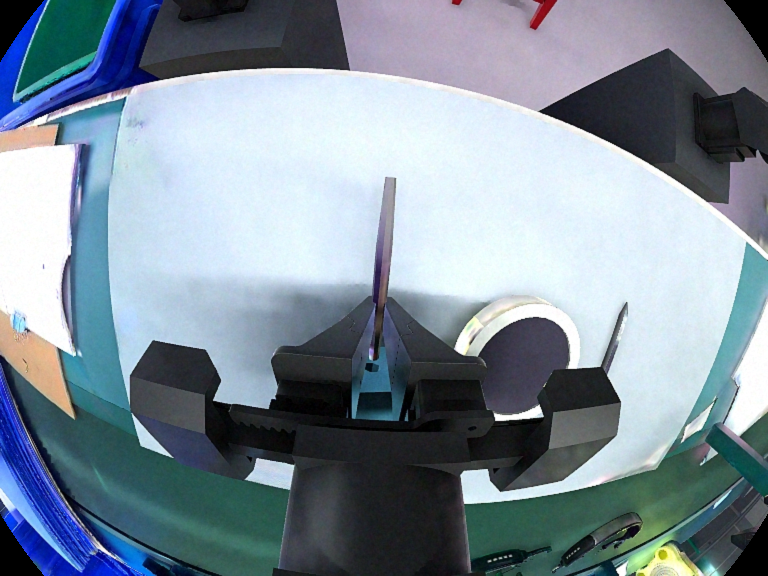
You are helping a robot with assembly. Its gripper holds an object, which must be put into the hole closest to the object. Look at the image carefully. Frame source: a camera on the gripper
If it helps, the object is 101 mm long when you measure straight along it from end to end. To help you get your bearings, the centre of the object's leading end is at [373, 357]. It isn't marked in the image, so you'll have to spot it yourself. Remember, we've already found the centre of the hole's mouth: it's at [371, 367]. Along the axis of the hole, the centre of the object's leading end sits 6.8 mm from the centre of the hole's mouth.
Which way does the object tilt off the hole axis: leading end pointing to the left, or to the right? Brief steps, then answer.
Leading end at [373, 357]
50 mm back along its center line: [381, 280]
If it were straight, that would be at [387, 274]
The difference has a component of 5.0 px to the left
At about 1.92 px/mm, that's 5.0 / 1.92 = 2.6 mm
Its tail end leans asin(2.6 / 50) = 3° that way, so its leading end points to the right
Answer: right
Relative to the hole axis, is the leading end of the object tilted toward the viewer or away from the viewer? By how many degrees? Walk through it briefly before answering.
If it were straight, the object would be seen about 63° from end-on
It's seen about 51° from end-on
Its tail end leans 63 - 51 = 12° toward the viewer, so its leading end points away from the viewer
Answer: away, 12°
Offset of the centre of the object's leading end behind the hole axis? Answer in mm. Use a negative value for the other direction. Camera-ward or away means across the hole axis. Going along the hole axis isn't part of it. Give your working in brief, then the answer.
Leading end at [373, 357], hole at [371, 367]
Gap along the axis ≈ 6.8 mm
Pushed straight in, it lands at [372, 367]
Its miss has a component of 0.1 px toward the viewer
Scale that way ≈ 0.81 px/mm
Offset = 0.1 / 0.81 = 0.1 mm
Answer: -0.1
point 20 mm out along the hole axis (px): [376, 337]
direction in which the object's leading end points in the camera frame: [-0.09, 0.89, 0.44]
